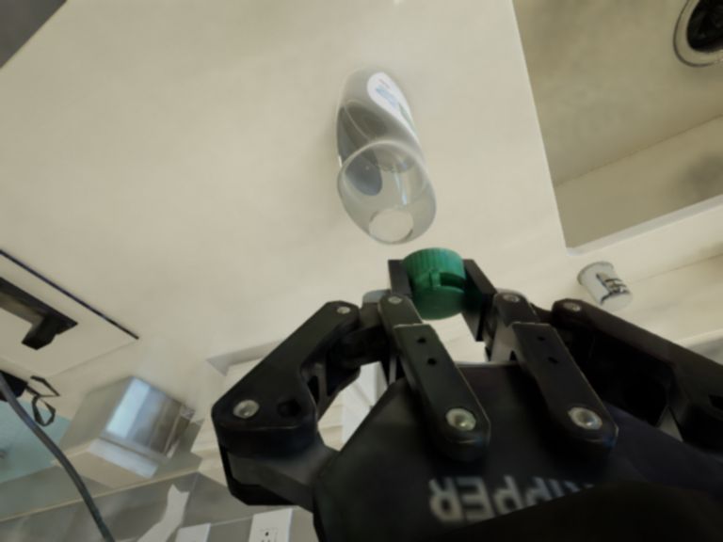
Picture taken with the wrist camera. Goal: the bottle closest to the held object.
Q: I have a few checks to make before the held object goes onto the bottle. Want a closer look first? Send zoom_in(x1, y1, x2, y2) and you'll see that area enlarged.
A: zoom_in(340, 150, 510, 320)
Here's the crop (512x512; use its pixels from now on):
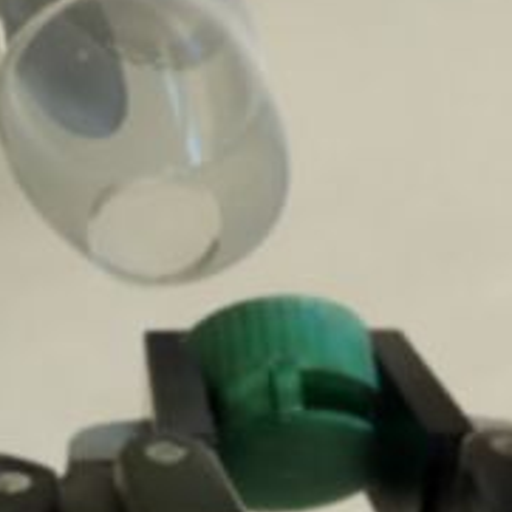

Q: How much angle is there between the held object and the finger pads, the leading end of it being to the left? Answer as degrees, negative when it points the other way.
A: 0

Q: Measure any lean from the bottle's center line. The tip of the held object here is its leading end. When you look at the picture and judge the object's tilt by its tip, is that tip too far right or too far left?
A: The tip is too far right.

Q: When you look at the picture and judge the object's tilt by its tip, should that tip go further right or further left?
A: The tip should go further left.

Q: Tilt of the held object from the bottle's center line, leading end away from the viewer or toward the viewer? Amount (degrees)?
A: toward, 14°

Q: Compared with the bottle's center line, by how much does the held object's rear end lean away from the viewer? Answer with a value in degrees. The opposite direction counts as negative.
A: +14

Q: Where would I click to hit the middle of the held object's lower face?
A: (271, 353)

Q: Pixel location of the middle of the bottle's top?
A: (153, 224)

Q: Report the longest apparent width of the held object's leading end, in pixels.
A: 196 px

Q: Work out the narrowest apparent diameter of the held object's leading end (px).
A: 108 px

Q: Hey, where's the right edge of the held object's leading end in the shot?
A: (370, 340)

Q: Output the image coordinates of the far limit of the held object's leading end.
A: (277, 403)

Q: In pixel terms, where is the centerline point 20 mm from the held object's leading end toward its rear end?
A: (287, 467)

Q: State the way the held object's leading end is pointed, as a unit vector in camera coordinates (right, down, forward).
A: [-0.01, -0.83, 0.56]

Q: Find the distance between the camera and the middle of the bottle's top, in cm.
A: 19.3 cm

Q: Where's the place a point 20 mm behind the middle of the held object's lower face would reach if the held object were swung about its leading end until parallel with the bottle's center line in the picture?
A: (292, 447)

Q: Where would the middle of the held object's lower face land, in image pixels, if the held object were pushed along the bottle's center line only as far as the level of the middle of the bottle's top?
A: (241, 221)
